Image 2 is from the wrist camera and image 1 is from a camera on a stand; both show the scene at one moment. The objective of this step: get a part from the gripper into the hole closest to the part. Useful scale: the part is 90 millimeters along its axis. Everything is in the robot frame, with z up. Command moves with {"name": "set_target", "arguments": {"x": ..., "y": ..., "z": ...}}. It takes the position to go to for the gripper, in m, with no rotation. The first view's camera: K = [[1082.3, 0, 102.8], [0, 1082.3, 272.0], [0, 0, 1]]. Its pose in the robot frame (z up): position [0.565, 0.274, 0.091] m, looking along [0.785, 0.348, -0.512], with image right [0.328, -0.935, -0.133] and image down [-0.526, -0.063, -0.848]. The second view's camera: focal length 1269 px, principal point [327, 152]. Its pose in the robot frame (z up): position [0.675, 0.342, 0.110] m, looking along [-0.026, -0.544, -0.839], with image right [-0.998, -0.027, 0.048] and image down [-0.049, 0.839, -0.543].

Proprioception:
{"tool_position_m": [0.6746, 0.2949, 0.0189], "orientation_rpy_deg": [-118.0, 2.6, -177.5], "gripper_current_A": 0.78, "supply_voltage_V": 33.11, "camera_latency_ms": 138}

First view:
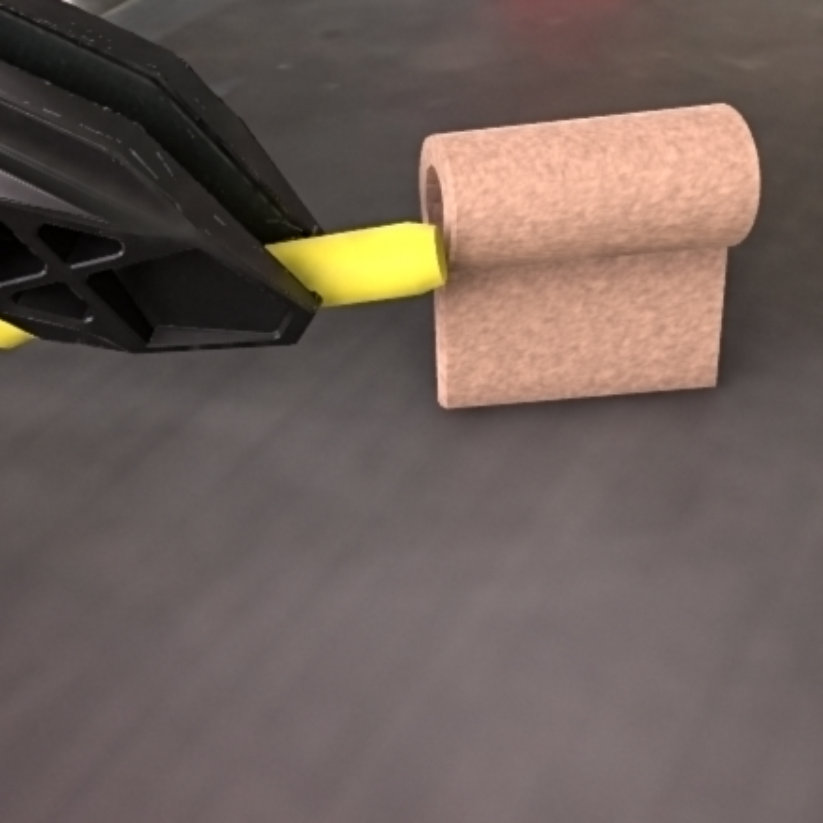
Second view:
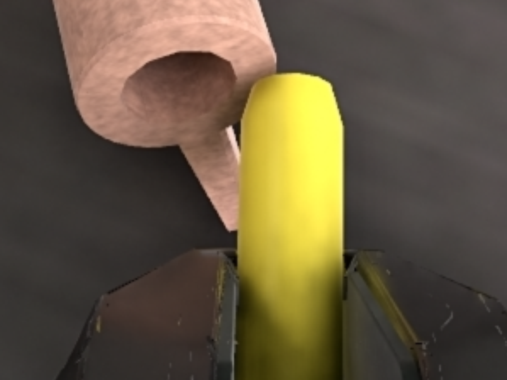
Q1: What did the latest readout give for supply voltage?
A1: 33.11 V

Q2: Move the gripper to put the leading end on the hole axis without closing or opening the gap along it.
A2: {"name": "set_target", "arguments": {"x": 0.6834, "y": 0.2977, "z": 0.0203}}

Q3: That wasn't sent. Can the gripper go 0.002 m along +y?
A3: {"name": "set_target", "arguments": {"x": 0.6746, "y": 0.2969, "z": 0.0189}}
